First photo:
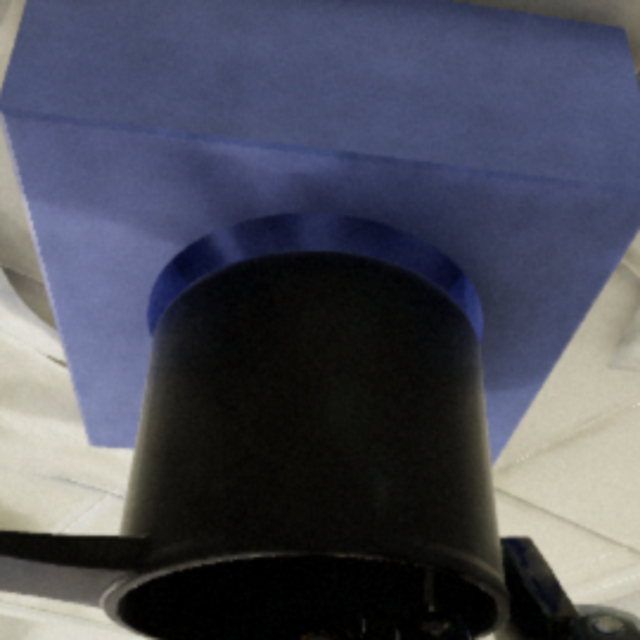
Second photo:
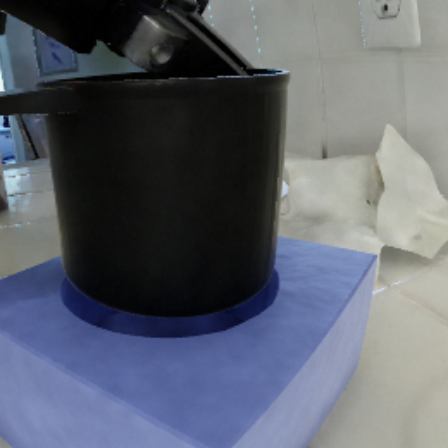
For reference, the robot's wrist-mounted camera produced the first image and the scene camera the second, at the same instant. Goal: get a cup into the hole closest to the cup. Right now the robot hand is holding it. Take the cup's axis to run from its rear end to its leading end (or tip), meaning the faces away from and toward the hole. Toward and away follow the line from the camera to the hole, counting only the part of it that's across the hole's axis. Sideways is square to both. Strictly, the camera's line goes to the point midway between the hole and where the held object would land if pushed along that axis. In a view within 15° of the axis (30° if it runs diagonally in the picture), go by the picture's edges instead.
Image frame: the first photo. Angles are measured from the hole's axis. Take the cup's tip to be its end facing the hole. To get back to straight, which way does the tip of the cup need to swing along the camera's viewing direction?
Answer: Away from the camera
